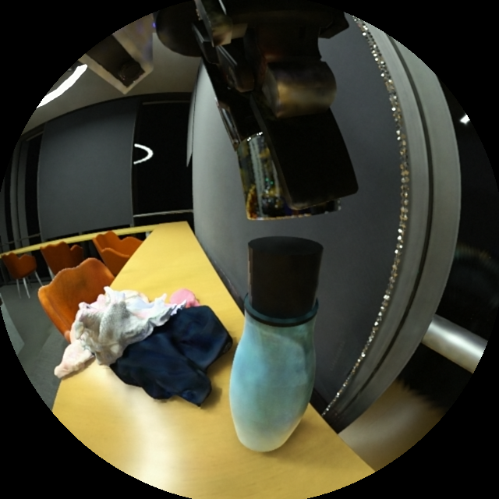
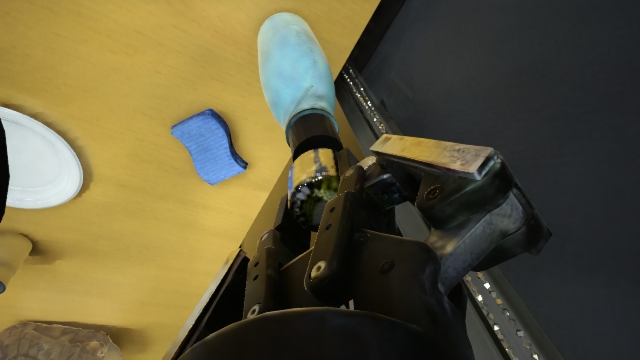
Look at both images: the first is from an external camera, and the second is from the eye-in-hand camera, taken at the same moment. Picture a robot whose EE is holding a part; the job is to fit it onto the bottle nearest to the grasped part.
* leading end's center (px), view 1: [294, 212]
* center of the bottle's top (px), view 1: [285, 243]
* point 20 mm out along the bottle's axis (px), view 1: [286, 197]
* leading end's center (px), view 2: [321, 176]
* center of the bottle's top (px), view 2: [319, 157]
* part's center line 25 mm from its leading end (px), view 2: [324, 201]
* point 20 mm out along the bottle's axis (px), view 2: [324, 177]
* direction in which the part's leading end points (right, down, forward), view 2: [-0.07, -0.54, 0.84]
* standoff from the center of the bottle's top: 14.1 mm
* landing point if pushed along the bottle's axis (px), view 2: [317, 163]
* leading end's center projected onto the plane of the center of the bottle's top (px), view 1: [293, 245]
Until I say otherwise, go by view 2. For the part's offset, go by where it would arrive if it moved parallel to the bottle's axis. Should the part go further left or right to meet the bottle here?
right
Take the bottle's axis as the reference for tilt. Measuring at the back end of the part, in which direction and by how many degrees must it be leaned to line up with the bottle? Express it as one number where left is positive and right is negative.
-4°
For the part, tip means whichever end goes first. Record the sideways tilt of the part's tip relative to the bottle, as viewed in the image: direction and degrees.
Right, 4°
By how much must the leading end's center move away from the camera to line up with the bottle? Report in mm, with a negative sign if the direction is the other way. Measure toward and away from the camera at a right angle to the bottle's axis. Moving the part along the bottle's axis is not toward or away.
-3.8
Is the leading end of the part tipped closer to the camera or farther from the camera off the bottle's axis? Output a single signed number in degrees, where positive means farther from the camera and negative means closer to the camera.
7
